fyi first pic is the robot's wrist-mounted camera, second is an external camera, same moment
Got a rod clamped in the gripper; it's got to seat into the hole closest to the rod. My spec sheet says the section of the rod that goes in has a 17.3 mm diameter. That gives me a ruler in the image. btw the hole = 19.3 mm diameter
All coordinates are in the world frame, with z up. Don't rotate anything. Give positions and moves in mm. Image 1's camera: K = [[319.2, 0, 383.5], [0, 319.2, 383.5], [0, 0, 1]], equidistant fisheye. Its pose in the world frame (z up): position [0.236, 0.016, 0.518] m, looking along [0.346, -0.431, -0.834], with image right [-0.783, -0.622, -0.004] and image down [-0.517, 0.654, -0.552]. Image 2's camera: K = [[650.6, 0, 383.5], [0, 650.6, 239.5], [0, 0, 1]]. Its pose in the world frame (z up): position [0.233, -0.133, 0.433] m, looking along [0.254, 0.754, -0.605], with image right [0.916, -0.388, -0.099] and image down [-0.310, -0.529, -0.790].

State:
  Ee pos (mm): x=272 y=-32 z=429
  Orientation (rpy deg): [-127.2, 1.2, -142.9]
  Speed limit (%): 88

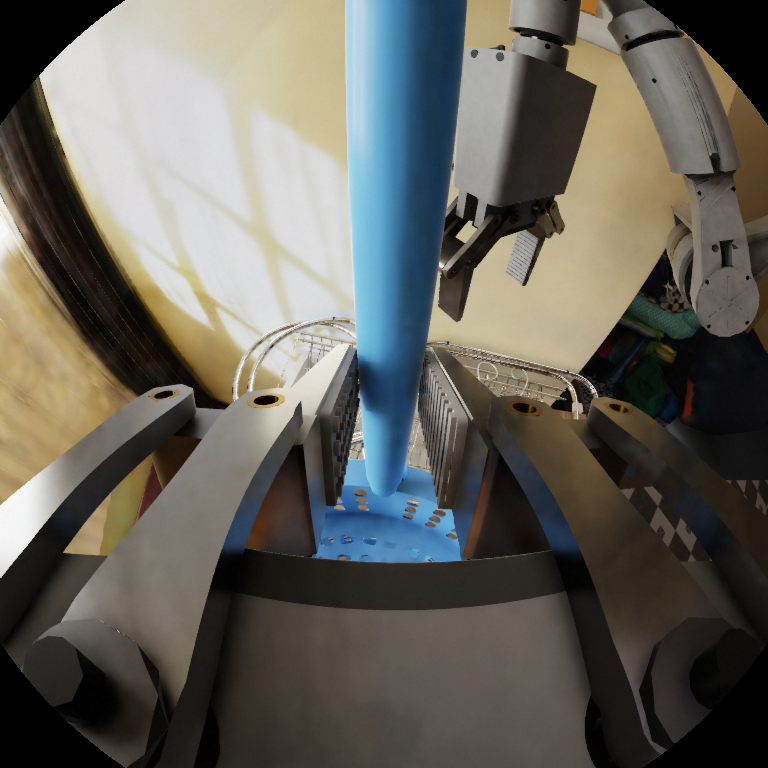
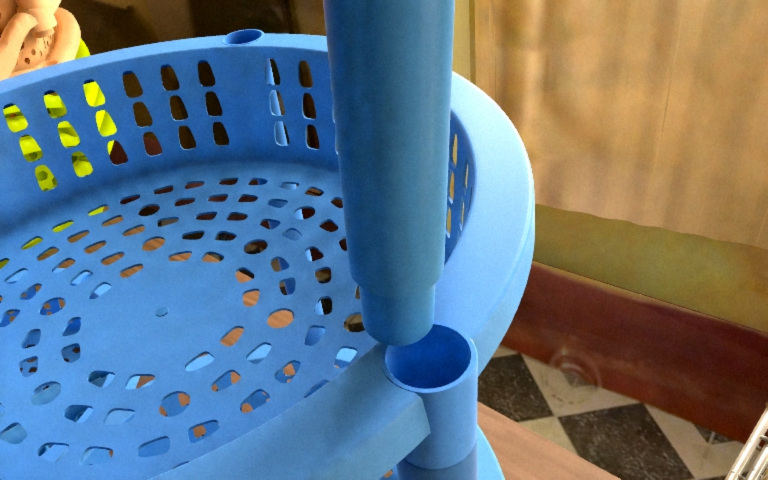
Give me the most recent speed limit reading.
88%
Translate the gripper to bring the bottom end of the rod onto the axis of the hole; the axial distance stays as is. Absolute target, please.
x=274 y=-43 z=429
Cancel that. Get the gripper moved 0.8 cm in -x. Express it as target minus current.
x=-8 y=0 z=0
